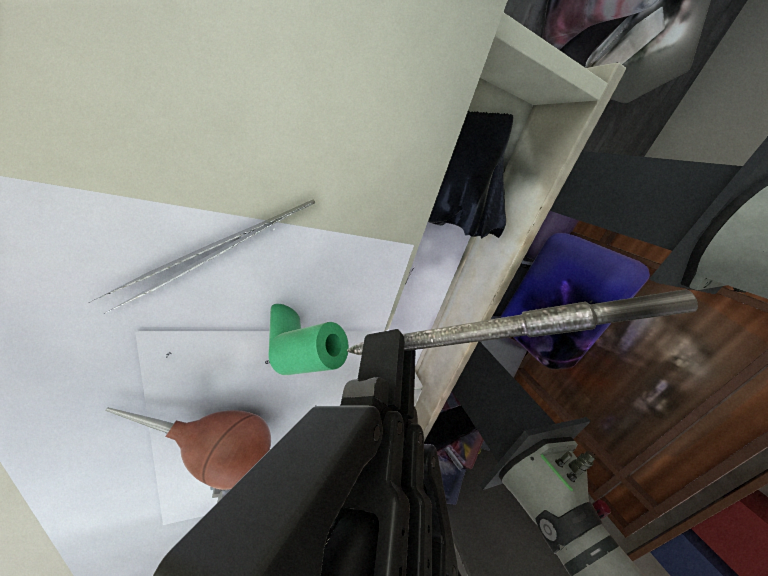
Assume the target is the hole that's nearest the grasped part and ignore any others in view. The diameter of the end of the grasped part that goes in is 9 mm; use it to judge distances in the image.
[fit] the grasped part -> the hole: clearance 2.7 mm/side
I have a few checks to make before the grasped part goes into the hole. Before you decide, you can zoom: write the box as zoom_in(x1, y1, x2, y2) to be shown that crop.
zoom_in(290, 320, 390, 420)
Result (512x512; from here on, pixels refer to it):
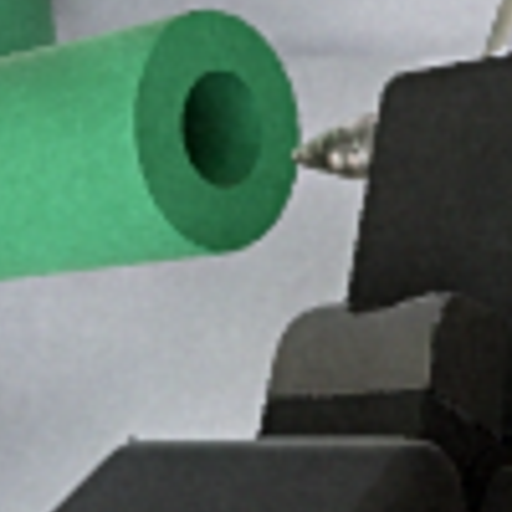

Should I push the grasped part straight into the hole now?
No. Swing the grasped part's back end 5° nearer to the camera, pivoting on its leading end. Shift the grasped part 4.8 mm toward the top of the picture and 2.0 mm further from the camera. Then slide it straight in.

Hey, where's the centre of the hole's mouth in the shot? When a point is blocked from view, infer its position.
(223, 128)

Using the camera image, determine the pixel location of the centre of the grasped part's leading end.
(294, 157)

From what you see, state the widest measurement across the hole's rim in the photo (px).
119 px

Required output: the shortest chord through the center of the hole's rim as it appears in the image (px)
81 px

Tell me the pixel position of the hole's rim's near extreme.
(181, 134)

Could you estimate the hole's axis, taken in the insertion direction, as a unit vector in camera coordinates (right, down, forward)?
[-0.84, 0.24, 0.49]

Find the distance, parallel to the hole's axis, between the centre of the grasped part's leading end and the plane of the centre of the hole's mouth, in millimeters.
12.3 mm

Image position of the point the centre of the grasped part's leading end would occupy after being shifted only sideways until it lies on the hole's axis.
(299, 114)
